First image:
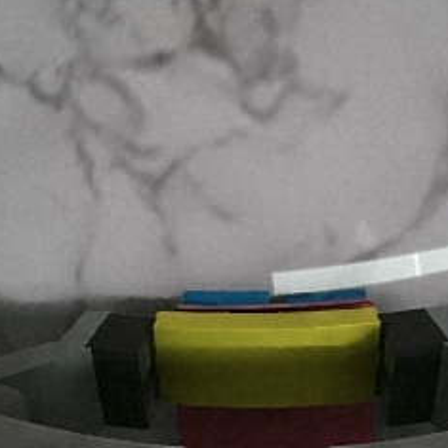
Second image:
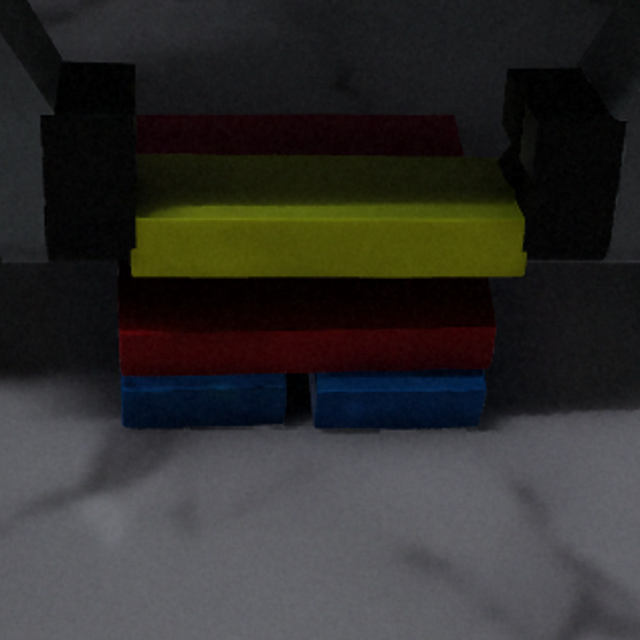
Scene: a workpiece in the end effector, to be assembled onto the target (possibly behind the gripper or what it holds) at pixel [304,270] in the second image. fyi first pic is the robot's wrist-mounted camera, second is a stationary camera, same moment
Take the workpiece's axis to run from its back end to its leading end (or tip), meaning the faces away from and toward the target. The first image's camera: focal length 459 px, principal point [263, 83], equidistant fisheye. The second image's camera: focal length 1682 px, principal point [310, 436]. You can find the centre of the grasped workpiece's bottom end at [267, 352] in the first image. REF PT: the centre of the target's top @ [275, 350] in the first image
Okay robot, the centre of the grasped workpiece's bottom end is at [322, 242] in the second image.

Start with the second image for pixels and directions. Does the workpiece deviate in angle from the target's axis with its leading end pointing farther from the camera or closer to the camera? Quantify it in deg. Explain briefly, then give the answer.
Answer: If it were straight, the workpiece would be seen about 47° from end-on
It's seen about 66° from end-on
Its back end leans 66 - 47 = 19° farther from the camera, so its leading end points closer to the camera
=> closer, 19°

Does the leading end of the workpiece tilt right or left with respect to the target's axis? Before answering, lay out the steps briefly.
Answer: Leading end at [322, 242]
10 mm back along its center line: [325, 159]
If it were straight, that would be at [327, 175]
The difference has a component of 3.2 px left
At about 9.12 px/mm, that's 3.2 / 9.12 = 0.4 mm
Its back end leans asin(0.4 / 10) = 2° that way, so its leading end points right
=> right
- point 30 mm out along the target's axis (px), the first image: [279, 389]
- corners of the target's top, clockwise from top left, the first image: [172, 307], [374, 299], [377, 383], [175, 391]
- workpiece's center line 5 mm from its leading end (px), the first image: [267, 365]
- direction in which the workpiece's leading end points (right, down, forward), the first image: [0.01, 0.03, 1.00]
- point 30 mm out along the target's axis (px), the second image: [320, 58]
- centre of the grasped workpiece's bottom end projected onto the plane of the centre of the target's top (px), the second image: [319, 273]
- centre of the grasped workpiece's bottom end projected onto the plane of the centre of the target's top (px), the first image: [267, 348]

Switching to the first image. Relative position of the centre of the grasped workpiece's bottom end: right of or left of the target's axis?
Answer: left

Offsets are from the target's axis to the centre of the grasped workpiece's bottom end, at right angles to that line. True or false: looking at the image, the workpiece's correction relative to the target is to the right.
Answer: True
